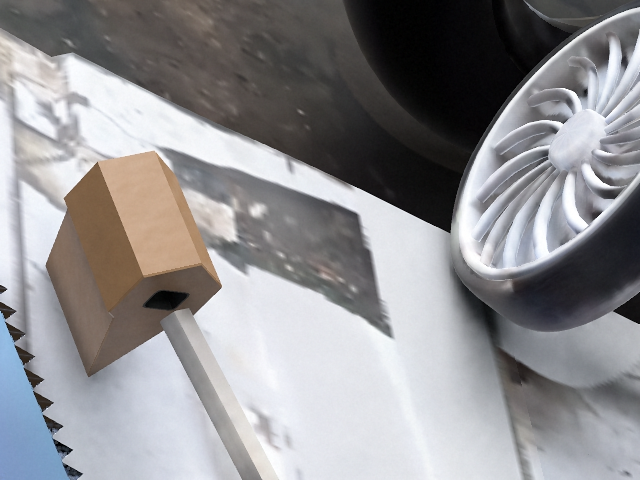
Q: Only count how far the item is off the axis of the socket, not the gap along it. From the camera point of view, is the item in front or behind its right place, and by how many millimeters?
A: Behind, 1.6 mm
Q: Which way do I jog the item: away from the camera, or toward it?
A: toward
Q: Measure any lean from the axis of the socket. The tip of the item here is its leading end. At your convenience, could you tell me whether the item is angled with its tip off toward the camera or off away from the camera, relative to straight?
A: Toward
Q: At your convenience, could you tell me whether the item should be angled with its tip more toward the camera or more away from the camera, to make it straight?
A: Away
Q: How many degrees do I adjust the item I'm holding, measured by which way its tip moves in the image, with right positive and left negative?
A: 5°
